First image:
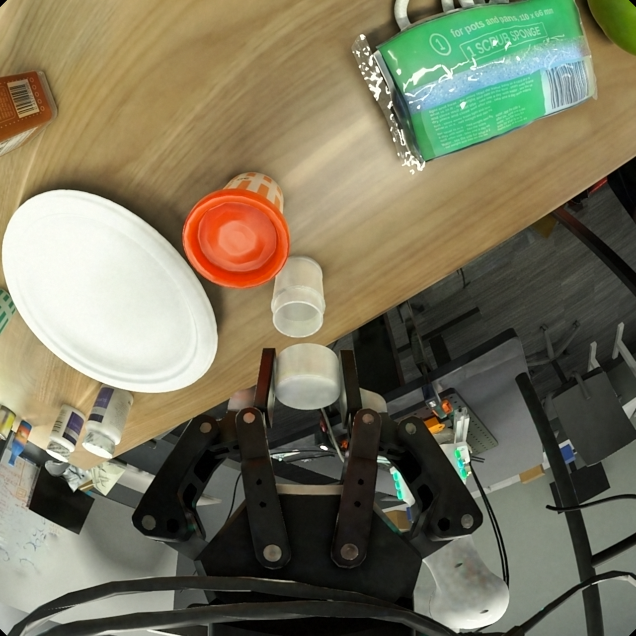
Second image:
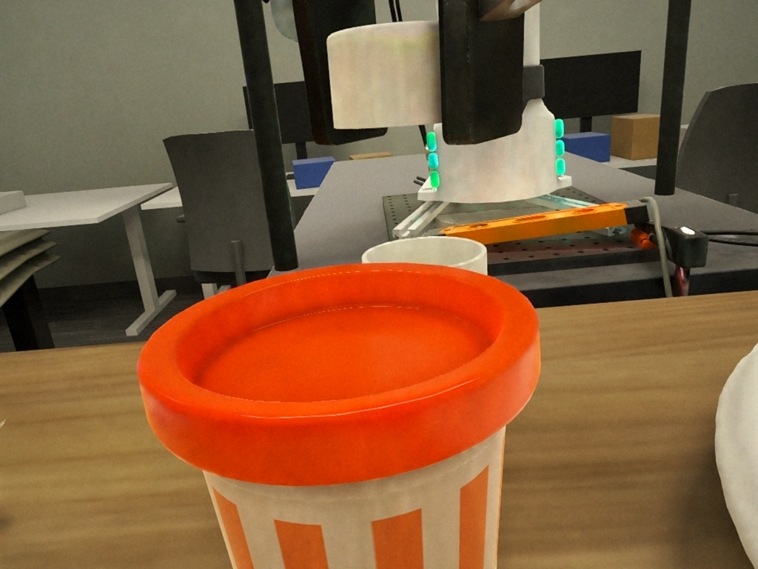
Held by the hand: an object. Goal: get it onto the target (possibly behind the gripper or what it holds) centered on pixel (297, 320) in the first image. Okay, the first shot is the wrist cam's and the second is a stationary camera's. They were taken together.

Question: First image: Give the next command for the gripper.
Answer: Shift the object 5.7 mm to the left and 3.0 mm nearer to the camera. Then slide it straight on.
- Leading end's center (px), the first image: (307, 363)
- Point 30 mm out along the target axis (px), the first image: (296, 360)
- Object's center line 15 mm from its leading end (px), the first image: (307, 387)
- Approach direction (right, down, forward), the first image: [-0.02, -0.68, 0.73]
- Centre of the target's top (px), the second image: (423, 251)
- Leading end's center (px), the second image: (404, 123)
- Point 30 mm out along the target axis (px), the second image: (415, 120)
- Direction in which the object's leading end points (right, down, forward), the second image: [0.07, 0.95, 0.31]
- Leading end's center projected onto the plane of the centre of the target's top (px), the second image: (412, 245)
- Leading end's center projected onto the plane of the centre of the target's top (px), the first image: (307, 324)
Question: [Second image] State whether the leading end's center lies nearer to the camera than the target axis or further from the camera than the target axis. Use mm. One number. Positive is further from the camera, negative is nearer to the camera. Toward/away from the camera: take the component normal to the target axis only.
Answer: +5.9
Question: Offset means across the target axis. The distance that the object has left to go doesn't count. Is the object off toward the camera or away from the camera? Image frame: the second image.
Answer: away from the camera
